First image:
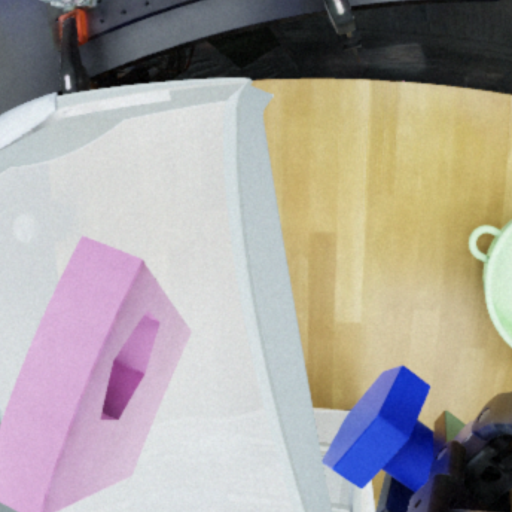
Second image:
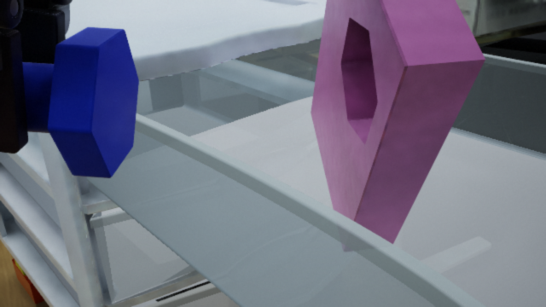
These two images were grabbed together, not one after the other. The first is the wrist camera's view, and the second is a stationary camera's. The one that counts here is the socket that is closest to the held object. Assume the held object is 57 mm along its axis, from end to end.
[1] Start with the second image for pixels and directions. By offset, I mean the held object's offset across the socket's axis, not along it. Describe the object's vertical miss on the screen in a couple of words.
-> Too far down
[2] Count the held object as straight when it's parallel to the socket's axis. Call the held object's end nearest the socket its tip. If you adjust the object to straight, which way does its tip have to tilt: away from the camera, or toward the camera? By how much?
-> Away from the camera, 9 degrees
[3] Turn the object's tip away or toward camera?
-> away
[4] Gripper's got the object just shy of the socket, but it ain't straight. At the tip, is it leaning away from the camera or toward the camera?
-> Toward
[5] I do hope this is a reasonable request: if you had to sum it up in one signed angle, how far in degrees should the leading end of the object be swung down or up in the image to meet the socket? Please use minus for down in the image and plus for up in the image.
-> +8°
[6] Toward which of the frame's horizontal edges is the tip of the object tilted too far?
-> Toward the bottom edge
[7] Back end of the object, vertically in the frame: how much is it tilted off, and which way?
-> 8°, up
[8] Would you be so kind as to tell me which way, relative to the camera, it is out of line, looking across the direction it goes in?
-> Toward the camera
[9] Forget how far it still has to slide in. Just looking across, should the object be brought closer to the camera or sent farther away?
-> farther away
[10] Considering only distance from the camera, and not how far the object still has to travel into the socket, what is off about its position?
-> It is too close to the camera
